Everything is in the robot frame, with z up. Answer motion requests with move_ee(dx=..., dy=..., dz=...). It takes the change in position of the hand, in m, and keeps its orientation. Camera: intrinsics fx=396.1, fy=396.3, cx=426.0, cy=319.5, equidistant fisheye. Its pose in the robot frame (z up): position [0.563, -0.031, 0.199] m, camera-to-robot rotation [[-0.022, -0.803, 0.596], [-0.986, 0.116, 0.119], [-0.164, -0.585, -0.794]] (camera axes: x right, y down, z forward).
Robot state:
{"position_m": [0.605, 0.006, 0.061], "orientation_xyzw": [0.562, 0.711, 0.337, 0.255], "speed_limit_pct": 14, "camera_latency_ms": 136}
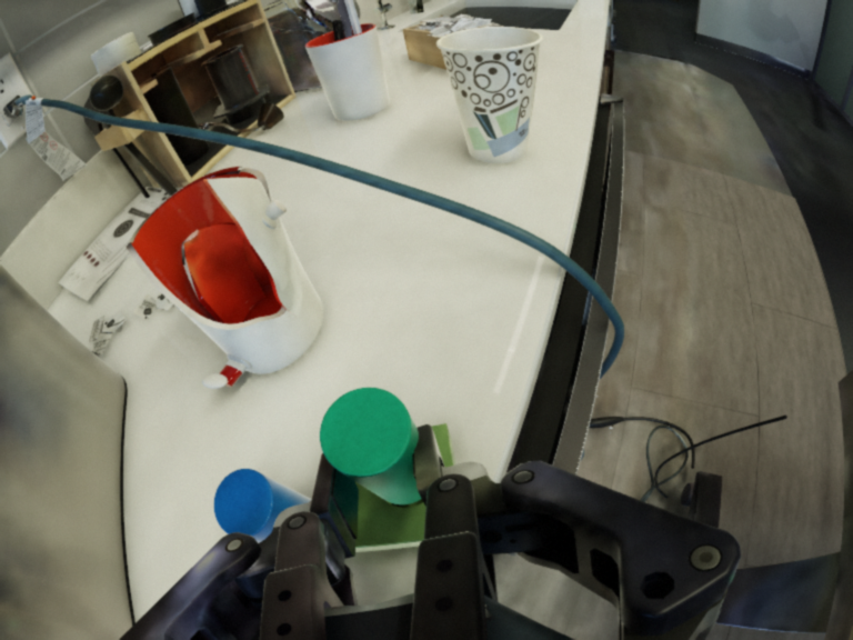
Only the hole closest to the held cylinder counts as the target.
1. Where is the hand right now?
[0.605, 0.006, 0.061]
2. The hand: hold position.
move_ee(dx=0.000, dy=0.000, dz=0.000)
